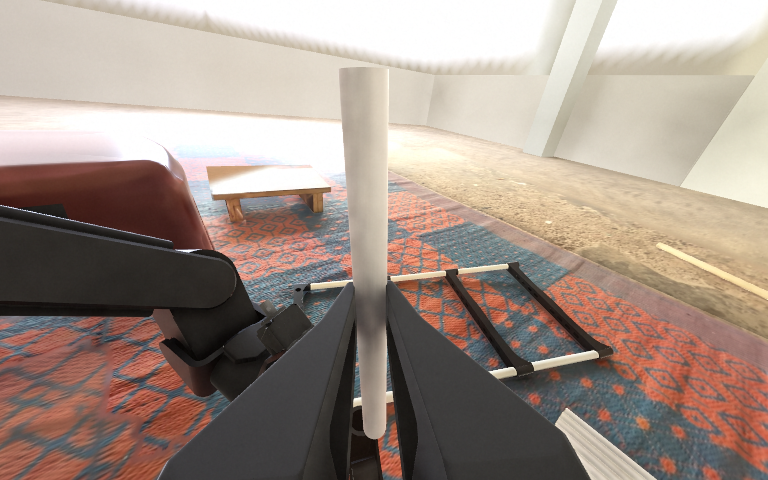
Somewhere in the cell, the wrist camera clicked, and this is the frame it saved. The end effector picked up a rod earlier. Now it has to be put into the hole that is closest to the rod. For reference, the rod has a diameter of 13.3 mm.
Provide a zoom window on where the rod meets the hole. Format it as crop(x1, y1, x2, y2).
crop(330, 330, 480, 480)
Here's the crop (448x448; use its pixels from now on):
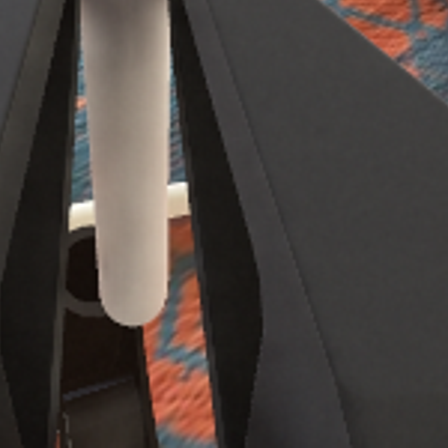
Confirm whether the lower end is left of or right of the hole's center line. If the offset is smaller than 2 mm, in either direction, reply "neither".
right
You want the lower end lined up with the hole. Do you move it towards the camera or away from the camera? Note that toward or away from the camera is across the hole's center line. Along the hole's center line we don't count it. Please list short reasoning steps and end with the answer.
Lower end at (133, 287), hole at (90, 268)
Gap along the axis ≈ 22.6 mm
Pushed straight in, it lands at (123, 343)
Its miss has a component of 67.5 px towards the camera
Scale that way ≈ 5.16 px/mm
Offset = 67.5 / 5.16 = 13.1 mm
=> away
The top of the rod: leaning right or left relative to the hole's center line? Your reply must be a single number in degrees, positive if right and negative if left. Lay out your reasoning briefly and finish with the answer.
Lower end at (133, 287)
50 mm back along its center line: (128, 127)
If it were straight, that would be at (161, 130)
The difference has a component of 33.0 px left
At about 6.01 px/mm, that's 33.0 / 6.01 = 5.5 mm
Its top leans asin(5.5 / 50) = 6° that way, so its lower end points right
=> -6
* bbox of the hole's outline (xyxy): [60, 237, 120, 302]
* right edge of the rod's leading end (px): (167, 291)
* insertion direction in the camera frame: [-0.11, 0.87, 0.48]
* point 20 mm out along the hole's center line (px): (97, 219)
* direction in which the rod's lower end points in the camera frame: [0.00, 0.88, 0.48]
